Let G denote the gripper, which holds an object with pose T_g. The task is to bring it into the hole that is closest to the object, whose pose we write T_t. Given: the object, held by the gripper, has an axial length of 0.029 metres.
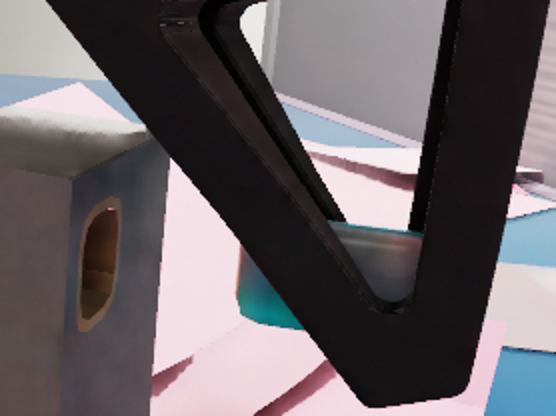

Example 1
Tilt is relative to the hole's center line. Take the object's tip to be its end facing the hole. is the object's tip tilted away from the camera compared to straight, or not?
yes

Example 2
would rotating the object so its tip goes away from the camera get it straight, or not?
no

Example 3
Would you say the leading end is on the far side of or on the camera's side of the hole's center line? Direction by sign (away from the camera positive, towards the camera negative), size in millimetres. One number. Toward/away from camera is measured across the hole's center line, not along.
-1.5

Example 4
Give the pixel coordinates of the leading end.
(242, 264)

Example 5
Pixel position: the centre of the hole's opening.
(99, 263)

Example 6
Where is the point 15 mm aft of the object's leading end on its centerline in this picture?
(344, 279)

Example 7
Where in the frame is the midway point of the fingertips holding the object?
(410, 381)

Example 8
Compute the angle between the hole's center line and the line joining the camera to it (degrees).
72

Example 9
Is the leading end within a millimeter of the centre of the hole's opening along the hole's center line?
No

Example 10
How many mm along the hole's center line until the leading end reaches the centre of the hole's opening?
21.7 mm

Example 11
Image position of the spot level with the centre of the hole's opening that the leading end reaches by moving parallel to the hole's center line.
(100, 240)

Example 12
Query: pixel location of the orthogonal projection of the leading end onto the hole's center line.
(240, 287)

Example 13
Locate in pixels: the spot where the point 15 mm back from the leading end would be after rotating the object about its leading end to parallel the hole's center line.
(345, 279)

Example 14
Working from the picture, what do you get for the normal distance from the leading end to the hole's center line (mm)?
3.7
